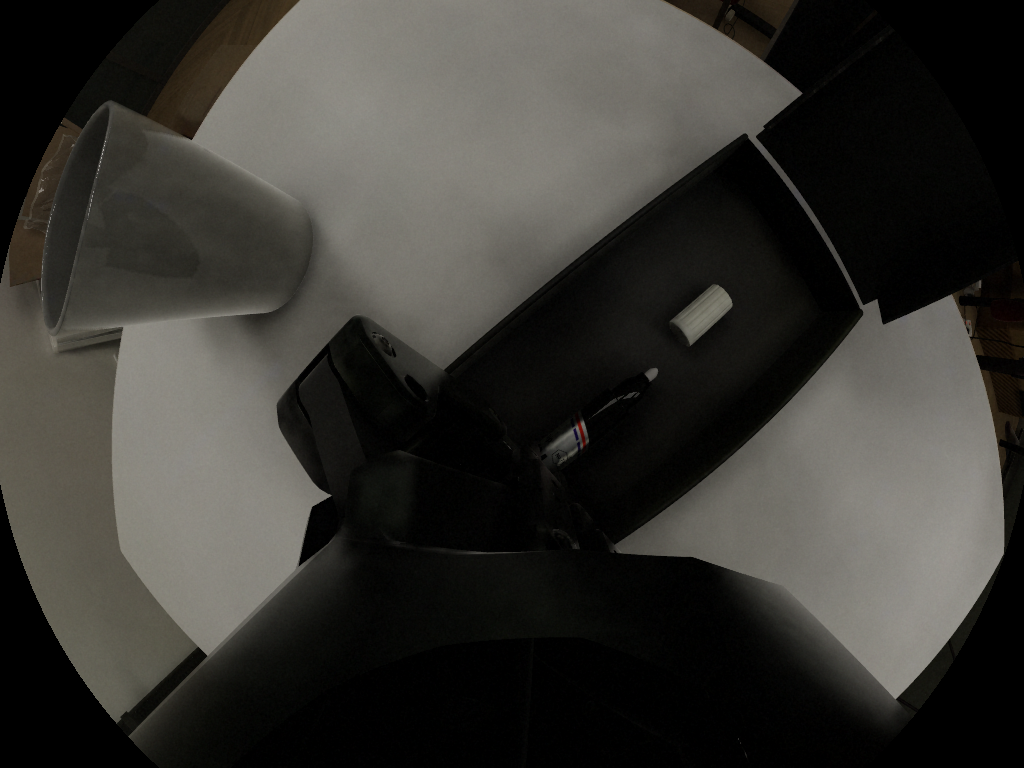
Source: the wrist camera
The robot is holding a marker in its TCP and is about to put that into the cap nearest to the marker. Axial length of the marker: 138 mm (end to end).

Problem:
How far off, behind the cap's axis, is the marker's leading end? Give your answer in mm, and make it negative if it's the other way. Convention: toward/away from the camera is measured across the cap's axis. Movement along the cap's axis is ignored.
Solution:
-2
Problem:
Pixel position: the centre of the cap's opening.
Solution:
[678, 334]
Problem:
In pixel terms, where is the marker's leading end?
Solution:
[657, 368]
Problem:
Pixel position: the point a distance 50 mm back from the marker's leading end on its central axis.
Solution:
[564, 444]
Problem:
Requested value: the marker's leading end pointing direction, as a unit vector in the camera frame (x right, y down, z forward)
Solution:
[0.75, -0.63, -0.18]
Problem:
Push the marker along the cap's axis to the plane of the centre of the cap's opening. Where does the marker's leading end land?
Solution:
[687, 343]
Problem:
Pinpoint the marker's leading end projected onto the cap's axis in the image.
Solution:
[649, 359]
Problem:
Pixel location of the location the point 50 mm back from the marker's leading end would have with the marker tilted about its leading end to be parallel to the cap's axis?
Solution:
[564, 444]
